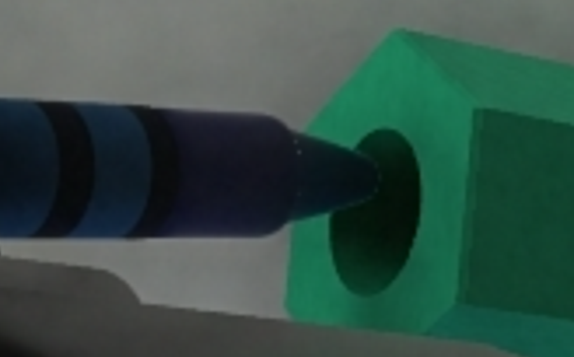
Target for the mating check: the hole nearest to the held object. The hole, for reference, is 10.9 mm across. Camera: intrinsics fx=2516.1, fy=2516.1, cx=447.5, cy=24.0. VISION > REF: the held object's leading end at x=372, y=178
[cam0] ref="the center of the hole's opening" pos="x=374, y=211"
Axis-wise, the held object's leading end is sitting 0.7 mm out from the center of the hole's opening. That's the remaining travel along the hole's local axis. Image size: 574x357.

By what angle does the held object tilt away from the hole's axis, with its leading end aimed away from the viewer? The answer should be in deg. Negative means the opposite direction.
11

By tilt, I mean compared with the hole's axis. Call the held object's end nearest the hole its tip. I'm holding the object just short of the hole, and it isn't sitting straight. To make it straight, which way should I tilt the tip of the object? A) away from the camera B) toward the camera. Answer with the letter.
B

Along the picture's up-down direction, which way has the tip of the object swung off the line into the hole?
Upward

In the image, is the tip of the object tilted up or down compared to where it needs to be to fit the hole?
up
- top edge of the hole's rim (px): x=388, y=128
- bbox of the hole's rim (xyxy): [329, 127, 421, 296]
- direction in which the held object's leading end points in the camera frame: [0.73, 0.06, 0.69]
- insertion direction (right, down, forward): [0.83, 0.18, 0.53]
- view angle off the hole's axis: 59°
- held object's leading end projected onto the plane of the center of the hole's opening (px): x=380, y=179
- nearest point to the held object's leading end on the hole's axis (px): x=365, y=210
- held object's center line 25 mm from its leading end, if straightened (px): x=13, y=116
